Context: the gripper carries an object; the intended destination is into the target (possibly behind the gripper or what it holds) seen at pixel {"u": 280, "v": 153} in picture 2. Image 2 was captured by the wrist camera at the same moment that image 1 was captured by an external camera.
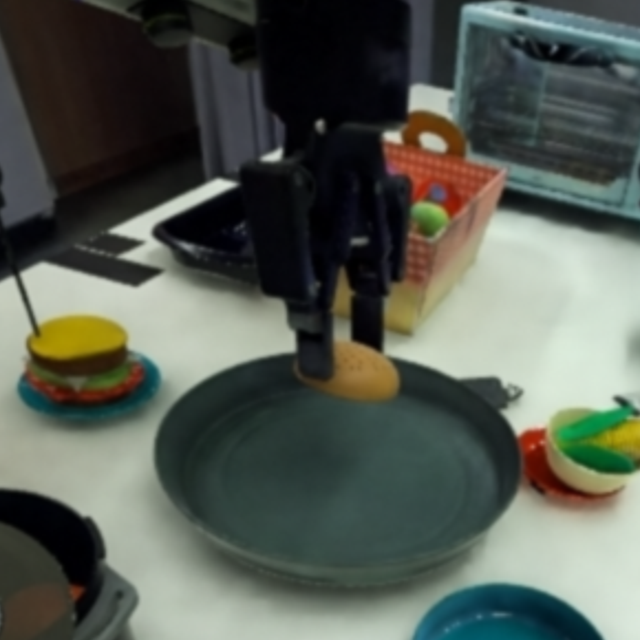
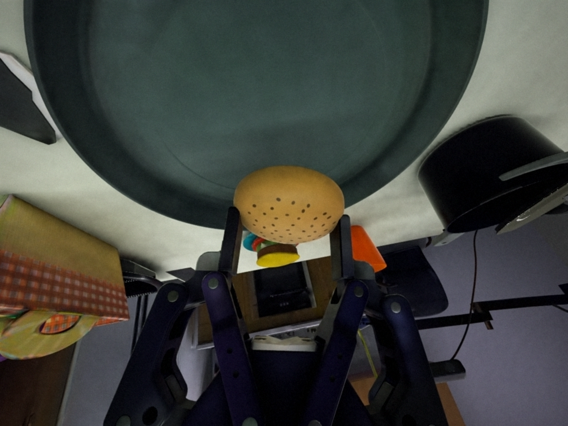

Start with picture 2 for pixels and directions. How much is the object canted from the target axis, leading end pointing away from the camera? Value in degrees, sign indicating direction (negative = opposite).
6
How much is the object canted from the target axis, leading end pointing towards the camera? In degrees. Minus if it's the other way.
-6
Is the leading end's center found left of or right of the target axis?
left
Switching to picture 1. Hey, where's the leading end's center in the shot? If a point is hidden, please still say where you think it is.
(346, 381)
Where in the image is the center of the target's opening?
(348, 438)
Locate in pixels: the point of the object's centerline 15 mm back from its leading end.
(350, 357)
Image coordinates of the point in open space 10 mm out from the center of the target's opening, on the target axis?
(348, 425)
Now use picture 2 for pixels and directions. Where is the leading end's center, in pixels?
(288, 202)
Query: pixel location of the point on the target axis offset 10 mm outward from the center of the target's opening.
(283, 163)
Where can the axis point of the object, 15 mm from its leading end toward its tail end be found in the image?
(287, 222)
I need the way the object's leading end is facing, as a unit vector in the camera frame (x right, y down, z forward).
[0.08, -0.83, 0.56]
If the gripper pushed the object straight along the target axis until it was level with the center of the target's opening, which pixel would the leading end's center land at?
(278, 155)
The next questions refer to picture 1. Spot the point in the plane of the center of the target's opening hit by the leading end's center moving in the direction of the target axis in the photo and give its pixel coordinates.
(347, 436)
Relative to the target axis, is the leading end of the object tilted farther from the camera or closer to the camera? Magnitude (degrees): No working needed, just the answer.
11° closer
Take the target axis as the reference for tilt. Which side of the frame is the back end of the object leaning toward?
Right
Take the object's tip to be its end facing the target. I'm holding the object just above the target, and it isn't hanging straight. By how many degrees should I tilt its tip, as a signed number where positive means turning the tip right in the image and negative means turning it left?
10°
